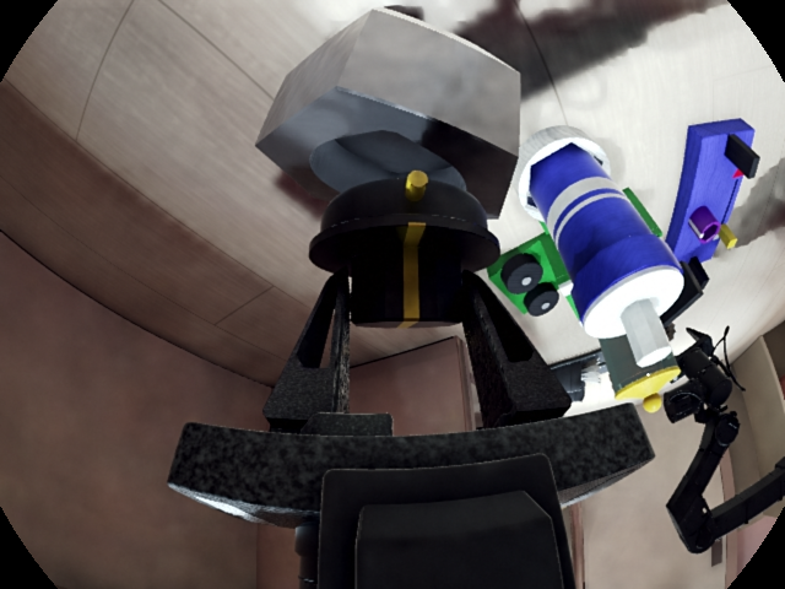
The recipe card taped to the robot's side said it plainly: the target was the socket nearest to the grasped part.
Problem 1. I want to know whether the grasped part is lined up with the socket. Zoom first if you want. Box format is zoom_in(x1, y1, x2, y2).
zoom_in(240, 60, 680, 500)
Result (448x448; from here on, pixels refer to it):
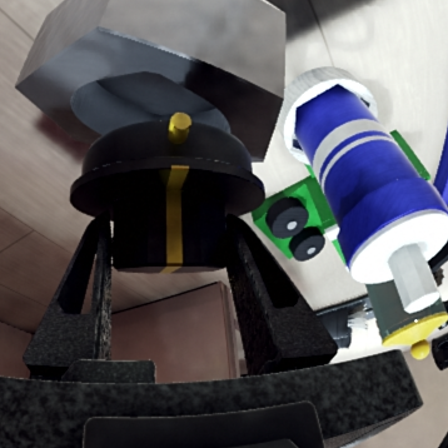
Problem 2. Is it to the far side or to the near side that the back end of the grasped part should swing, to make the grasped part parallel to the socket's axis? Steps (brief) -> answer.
If it were straight, the grasped part would be seen about 72° from end-on
It's seen about 66° from end-on
Its back end leans 72 - 66 = 6° to the near side, so its leading end points to the far side
Final answer: far side
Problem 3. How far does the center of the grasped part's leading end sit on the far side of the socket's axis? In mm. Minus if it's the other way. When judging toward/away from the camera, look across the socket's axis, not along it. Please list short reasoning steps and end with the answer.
Leading end at (167, 160), socket at (149, 122)
Gap along the axis ≈ 23.1 mm
Pushed straight in, it lands at (176, 112)
Its miss has a component of 15.6 px to the near side
Scale that way ≈ 0.91 px/mm
Offset = 15.6 / 0.91 = 17.1 mm
Final answer: -17.1
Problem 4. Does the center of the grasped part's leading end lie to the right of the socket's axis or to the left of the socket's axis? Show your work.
Leading end at (167, 160), socket at (149, 122)
Gap along the axis ≈ 23.1 mm
Pushed straight in, it lands at (176, 112)
Its miss has a component of 24.8 px right
Scale that way ≈ 2.15 px/mm
Offset = 24.8 / 2.15 = 11.5 mm
Final answer: right
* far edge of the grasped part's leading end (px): (160, 186)
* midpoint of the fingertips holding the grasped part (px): (167, 223)
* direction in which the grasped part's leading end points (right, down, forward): [0.00, -0.99, 0.16]
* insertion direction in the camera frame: [0.20, -0.98, 0.07]
